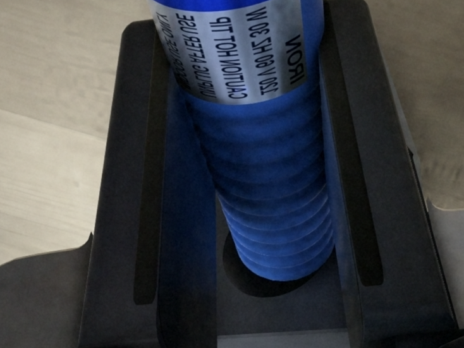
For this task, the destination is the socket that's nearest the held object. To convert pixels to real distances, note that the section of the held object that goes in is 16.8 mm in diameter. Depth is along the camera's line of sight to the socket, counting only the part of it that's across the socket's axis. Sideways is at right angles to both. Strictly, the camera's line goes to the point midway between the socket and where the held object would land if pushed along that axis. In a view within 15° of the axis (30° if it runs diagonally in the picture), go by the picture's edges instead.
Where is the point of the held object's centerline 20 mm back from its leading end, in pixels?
x=269, y=158
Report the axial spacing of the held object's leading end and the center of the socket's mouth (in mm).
3 mm
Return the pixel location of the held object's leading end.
x=285, y=237
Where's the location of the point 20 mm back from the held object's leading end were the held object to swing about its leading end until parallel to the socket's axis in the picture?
x=227, y=165
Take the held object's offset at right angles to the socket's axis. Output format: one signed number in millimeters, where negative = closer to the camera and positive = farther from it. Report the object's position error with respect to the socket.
-3
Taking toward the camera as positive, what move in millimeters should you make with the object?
-3 mm
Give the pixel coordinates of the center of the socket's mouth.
x=276, y=239
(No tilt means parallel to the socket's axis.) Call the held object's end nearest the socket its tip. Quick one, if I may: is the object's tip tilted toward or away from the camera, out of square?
Away
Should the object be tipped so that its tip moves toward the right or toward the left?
Its tip should move toward the right.
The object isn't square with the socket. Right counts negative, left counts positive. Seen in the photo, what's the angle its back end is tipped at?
-14°
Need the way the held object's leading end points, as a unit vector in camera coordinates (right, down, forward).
[0.12, 0.63, 0.77]
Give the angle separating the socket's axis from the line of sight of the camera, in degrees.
40°
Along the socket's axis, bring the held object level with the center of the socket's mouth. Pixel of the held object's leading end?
x=292, y=246
